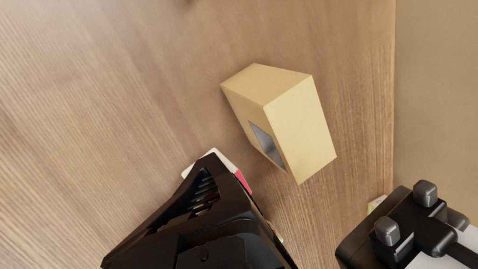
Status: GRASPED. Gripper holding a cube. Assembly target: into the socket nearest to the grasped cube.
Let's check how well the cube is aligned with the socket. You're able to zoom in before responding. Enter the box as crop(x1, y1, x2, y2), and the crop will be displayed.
crop(170, 100, 290, 220)
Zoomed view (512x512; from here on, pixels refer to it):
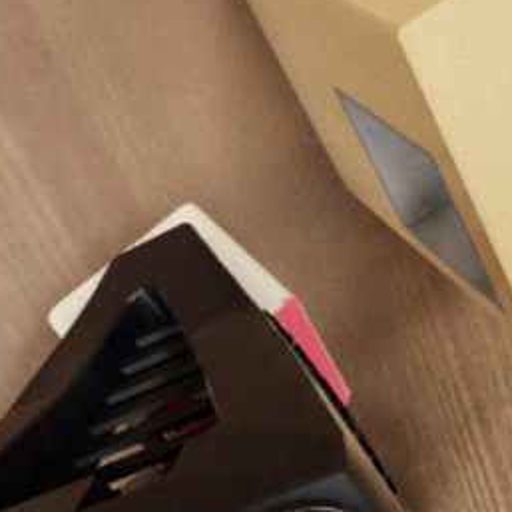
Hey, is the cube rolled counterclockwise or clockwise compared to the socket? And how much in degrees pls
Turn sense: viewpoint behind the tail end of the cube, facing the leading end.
Clockwise, 12°
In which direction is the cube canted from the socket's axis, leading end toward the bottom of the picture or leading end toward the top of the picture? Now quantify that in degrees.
Up, 5°
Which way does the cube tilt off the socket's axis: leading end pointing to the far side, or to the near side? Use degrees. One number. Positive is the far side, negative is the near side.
+5
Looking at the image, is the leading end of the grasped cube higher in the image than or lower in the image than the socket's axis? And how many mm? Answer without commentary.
Lower, 0.2 mm
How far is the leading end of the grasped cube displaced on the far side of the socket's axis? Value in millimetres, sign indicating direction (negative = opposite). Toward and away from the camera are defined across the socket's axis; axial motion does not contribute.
-0.1
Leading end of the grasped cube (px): (272, 297)
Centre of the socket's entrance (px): (416, 196)
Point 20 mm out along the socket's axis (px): (319, 263)
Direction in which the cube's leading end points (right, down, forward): [0.76, -0.61, 0.24]
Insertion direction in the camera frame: [0.82, -0.55, 0.15]
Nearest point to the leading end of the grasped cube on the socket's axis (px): (271, 296)
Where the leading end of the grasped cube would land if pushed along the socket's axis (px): (417, 197)
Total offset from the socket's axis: 0.2 mm
